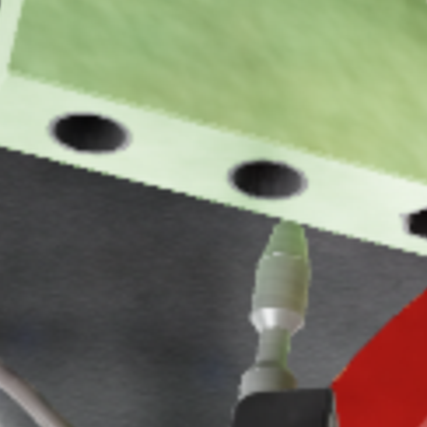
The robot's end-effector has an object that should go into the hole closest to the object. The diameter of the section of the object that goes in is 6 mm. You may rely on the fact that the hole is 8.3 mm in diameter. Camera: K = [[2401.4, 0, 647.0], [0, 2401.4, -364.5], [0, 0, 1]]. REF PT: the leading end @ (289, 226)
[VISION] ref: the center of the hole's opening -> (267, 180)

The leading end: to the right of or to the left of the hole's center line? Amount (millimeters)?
3.3 mm right

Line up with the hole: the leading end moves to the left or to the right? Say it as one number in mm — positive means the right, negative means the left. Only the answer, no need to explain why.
-3.3

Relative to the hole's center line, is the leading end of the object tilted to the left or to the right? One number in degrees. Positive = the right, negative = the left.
0

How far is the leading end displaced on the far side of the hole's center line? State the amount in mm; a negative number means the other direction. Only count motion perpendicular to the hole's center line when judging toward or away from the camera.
-0.7

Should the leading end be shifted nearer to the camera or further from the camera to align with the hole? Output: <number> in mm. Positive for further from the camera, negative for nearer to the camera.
0.7
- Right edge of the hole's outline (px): (302, 183)
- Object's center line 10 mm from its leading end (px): (279, 306)
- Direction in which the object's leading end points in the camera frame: [0.02, -0.74, 0.67]
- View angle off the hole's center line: 61°
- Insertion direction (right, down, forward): [0.02, -0.73, 0.68]

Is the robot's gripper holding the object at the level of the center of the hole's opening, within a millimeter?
No
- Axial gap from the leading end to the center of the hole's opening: 6.0 mm
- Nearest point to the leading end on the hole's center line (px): (260, 226)
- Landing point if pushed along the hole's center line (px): (295, 180)
